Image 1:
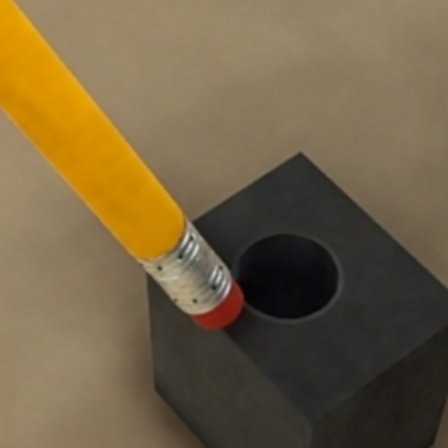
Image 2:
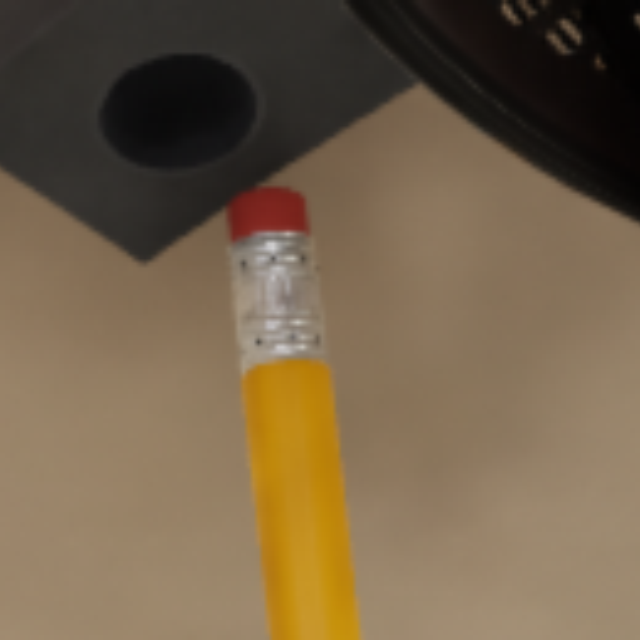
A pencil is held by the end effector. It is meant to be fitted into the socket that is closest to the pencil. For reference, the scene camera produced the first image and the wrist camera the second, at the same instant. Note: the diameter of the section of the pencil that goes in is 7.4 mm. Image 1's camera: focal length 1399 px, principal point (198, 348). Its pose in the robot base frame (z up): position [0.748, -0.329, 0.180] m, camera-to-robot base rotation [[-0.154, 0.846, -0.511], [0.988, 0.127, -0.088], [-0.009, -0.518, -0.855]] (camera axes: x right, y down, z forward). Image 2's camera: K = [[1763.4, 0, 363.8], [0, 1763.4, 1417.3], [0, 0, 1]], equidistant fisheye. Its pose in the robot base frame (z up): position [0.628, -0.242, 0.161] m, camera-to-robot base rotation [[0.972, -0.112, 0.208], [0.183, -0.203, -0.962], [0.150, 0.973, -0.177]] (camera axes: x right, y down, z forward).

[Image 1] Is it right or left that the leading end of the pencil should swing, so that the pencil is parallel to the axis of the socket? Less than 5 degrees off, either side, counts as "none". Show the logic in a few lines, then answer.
Leading end at (219, 307)
30 mm back along its center line: (96, 162)
If it were straight, that would be at (221, 147)
The difference has a component of 125.1 px left
At about 9.7 px/mm, that's 125.1 / 9.7 = 12.9 mm
Its rear end leans asin(12.9 / 30) = 25° that way, so its leading end points right
Final answer: left
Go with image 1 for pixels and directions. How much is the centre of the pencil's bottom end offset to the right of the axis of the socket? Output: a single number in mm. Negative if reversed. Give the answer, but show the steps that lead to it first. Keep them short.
Leading end at (219, 307), socket at (287, 275)
Gap along the axis ≈ 3.1 mm
Pushed straight in, it lands at (219, 321)
Its miss has a component of 65.3 px left
Scale that way ≈ 8.11 px/mm
Offset = 65.3 / 8.11 = 8.1 mm
Final answer: -8.1
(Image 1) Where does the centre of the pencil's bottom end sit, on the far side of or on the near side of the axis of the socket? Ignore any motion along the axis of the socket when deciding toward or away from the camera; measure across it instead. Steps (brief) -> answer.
Image 1: leading end at (219, 307), socket at (287, 275)
Image 2: leading end at (265, 200), socket at (178, 113)
Let g be the gap along the axis, d the offset away from image 1's camera, and s the offset to the right in image 1
s ≈ -8.1 mm
In image 1 it looks -4.4 mm out along the axis: 0.56 g + 0.83 d + 0.03 s = -4.4
In image 2 it looks 6.1 mm across the axis (right is positive): -0.99 d + 0.13 s = 6.1
Solving: g = 3.3 mm, d = -7.2 mm
Final answer: near side
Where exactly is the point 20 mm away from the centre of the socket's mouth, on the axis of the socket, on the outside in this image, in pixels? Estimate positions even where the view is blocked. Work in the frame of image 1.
(295, 175)
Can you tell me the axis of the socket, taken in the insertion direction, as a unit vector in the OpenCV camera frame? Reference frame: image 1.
[0.01, 0.52, 0.86]
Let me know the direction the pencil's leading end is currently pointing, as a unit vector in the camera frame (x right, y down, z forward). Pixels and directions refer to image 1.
[0.44, 0.48, 0.76]
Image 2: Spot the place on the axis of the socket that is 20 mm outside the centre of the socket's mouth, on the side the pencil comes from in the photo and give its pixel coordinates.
(202, 261)
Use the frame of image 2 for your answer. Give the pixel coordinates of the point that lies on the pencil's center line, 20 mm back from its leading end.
(289, 409)
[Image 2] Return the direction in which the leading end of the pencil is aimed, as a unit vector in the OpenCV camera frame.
[-0.11, -0.96, -0.26]
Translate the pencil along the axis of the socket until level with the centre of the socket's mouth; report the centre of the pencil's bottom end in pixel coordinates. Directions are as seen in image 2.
(261, 178)
